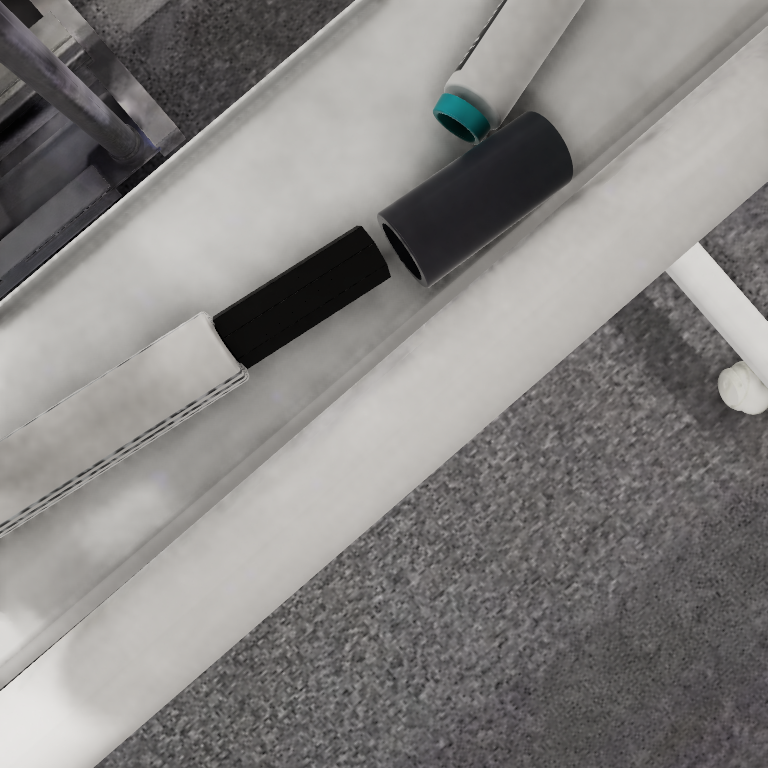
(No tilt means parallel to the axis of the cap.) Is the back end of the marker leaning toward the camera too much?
Yes
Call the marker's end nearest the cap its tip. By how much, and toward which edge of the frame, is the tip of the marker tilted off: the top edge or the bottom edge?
3° toward the bottom edge
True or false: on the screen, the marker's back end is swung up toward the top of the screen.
True
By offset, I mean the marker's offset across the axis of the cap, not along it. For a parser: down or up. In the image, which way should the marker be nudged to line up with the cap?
down
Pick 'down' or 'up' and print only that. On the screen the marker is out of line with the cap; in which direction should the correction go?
down
